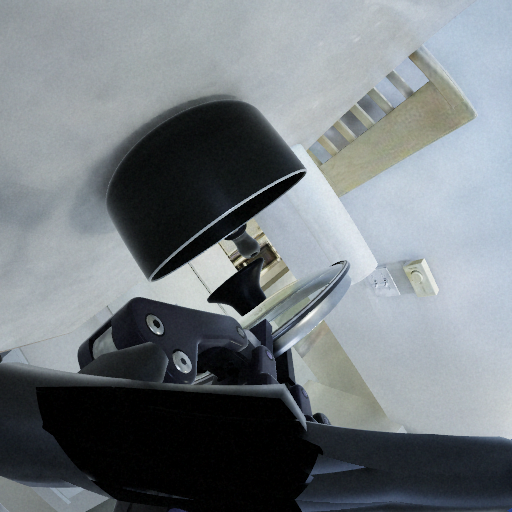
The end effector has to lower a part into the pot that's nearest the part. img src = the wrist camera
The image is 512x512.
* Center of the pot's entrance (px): (229, 227)
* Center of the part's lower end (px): (231, 276)
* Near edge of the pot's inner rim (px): (228, 213)
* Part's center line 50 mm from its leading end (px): (266, 323)
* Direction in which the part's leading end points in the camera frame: [-0.60, -0.79, 0.12]
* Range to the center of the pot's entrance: 22.8 cm
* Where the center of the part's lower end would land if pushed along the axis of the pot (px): (207, 243)
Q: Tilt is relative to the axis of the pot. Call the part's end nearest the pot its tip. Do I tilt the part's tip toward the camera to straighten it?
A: Yes.
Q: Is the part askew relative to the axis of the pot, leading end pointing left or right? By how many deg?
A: Left, 1.3 deg
